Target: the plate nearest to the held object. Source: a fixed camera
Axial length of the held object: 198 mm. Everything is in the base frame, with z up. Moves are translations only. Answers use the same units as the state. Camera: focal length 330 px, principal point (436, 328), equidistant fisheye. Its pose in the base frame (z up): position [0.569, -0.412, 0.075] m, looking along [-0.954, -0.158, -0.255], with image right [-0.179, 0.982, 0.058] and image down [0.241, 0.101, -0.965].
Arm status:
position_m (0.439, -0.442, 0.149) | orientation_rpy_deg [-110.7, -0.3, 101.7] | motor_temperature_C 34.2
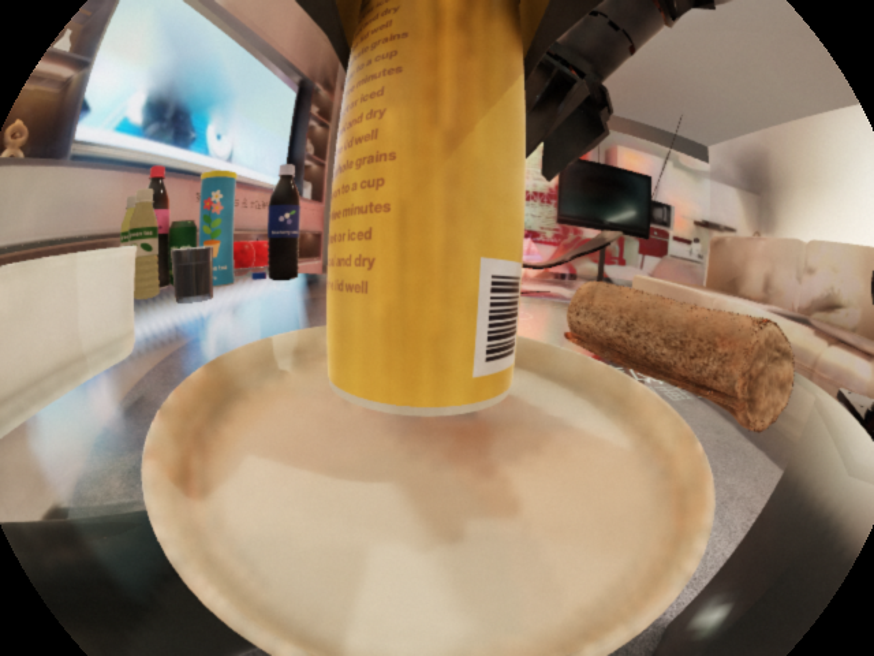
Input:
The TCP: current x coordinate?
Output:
0.439

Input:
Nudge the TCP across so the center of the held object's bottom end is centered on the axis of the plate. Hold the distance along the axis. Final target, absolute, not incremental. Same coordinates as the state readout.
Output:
(0.438, -0.440, 0.149)

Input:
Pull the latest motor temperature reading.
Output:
34.2 C
